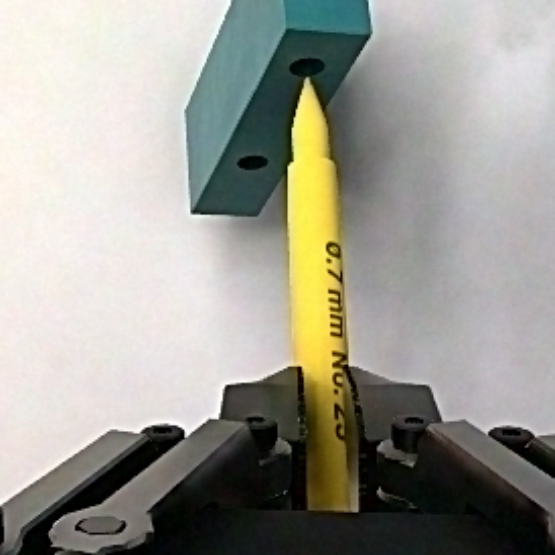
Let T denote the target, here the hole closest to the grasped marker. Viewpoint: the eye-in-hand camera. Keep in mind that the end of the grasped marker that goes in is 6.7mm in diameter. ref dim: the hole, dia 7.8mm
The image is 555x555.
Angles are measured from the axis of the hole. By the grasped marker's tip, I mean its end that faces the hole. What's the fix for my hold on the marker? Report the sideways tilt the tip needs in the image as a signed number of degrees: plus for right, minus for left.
-3°

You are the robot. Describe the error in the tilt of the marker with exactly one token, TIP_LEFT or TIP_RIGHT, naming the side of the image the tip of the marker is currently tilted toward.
TIP_RIGHT

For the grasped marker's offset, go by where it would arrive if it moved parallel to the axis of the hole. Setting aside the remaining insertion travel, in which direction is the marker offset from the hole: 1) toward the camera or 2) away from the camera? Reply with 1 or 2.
2

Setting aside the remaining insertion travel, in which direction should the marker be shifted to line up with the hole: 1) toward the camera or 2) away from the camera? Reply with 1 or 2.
1

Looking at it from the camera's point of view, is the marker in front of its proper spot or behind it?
behind
